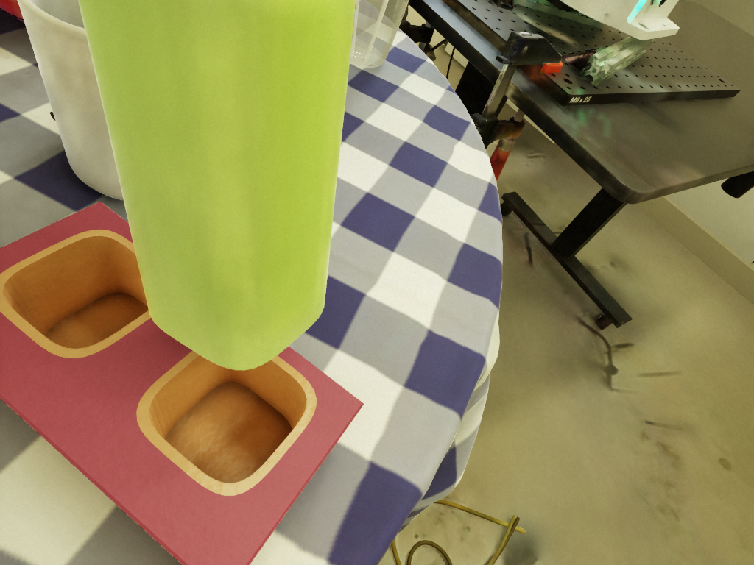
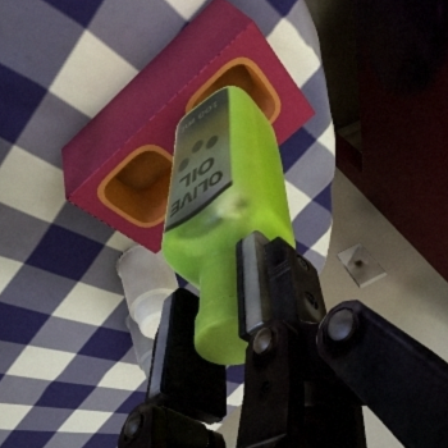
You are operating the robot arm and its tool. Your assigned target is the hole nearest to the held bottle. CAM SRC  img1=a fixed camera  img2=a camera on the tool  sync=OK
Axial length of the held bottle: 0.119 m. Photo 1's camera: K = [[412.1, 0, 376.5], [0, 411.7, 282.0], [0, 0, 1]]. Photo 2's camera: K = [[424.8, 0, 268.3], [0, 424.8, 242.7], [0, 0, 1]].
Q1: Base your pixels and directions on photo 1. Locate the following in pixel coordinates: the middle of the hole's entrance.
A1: [232, 403]
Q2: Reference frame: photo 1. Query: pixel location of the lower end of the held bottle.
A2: [242, 311]
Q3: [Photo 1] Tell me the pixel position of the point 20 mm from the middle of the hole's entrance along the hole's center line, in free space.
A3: [233, 378]
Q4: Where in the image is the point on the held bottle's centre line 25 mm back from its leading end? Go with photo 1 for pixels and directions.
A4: [239, 239]
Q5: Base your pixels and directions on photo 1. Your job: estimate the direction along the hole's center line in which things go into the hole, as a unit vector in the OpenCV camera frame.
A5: [-0.28, 0.59, 0.76]
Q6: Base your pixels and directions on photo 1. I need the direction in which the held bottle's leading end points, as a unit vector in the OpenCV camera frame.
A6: [-0.17, 0.78, 0.61]
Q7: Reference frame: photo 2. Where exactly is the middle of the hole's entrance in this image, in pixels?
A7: [235, 109]
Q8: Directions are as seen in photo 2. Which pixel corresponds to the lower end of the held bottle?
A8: [226, 132]
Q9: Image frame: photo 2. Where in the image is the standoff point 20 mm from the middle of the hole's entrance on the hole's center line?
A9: [247, 125]
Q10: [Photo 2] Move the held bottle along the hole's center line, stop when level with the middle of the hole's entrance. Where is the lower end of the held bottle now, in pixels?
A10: [208, 105]
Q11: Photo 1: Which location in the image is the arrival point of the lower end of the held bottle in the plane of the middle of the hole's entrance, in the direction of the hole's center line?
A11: [239, 360]
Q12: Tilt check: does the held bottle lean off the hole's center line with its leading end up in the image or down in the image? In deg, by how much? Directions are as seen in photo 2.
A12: 1° up
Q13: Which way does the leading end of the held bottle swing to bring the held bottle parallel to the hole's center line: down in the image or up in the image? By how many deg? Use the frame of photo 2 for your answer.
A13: 1° down
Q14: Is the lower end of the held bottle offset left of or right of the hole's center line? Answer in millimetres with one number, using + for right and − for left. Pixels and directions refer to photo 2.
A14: -14.9
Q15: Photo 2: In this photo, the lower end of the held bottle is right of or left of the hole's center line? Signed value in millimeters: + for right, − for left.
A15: -14.9
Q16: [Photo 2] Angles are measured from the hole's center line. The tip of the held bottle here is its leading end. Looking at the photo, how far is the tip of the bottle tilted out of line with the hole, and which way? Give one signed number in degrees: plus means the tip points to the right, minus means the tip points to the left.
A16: 15°
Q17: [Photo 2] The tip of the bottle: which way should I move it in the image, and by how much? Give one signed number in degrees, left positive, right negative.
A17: 15°
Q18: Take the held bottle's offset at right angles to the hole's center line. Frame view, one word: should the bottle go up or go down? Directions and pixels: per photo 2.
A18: down
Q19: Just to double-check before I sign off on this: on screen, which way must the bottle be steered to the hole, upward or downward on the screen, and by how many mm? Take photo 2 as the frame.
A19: Downward, 4.9 mm
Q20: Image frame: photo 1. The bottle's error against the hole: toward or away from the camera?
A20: Away
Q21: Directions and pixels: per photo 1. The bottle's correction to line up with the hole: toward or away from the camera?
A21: Toward
